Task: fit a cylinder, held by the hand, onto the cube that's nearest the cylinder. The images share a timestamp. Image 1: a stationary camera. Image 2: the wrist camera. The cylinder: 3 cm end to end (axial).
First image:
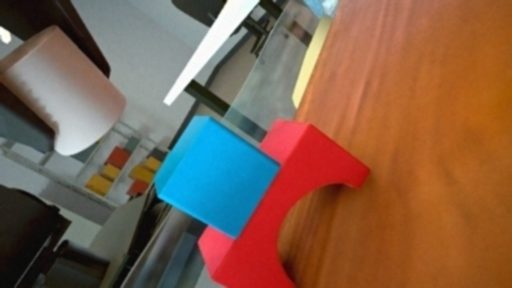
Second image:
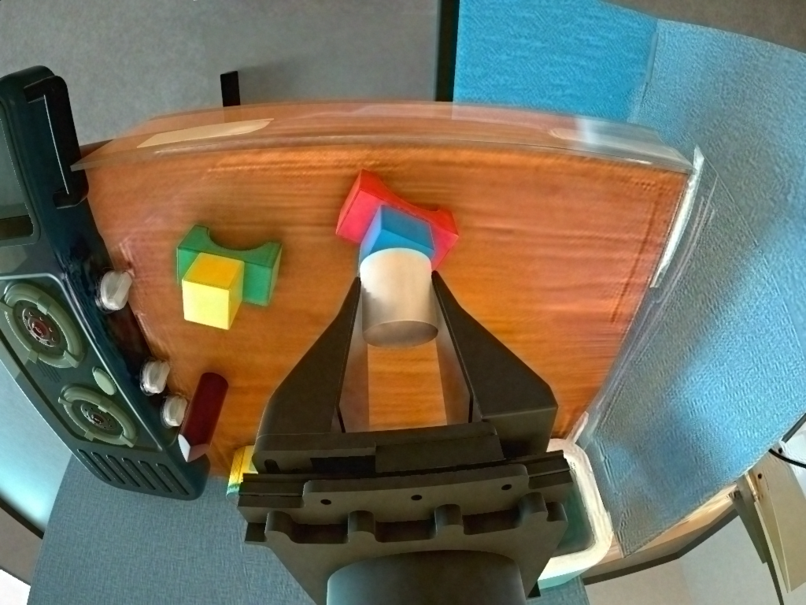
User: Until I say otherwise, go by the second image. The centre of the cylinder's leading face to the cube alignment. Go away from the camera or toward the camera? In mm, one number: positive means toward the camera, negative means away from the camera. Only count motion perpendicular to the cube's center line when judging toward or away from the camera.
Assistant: -16.3
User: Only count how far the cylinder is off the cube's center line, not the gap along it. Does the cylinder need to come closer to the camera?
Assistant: No.
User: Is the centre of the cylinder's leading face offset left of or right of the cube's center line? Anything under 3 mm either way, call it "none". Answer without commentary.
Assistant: none
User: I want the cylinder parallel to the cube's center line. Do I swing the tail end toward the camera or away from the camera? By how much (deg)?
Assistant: 26° toward
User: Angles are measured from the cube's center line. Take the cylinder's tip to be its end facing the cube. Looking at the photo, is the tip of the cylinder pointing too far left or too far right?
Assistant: It's pointing too far left.
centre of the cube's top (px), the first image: [178, 150]
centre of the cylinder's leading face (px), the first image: [93, 123]
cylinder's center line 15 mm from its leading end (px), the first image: [58, 92]
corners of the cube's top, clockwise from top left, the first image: [194, 115], [211, 115], [157, 198], [152, 178]
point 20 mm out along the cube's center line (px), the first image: [124, 117]
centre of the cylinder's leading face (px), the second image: [395, 266]
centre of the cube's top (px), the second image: [396, 264]
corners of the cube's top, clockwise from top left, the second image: [381, 227], [437, 251], [408, 296], [356, 276]
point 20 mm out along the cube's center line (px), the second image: [397, 288]
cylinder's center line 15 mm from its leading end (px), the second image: [397, 300]
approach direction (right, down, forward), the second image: [-0.04, -0.61, 0.79]
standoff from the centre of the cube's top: 27.5 mm
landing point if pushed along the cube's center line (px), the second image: [394, 234]
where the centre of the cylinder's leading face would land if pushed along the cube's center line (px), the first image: [162, 164]
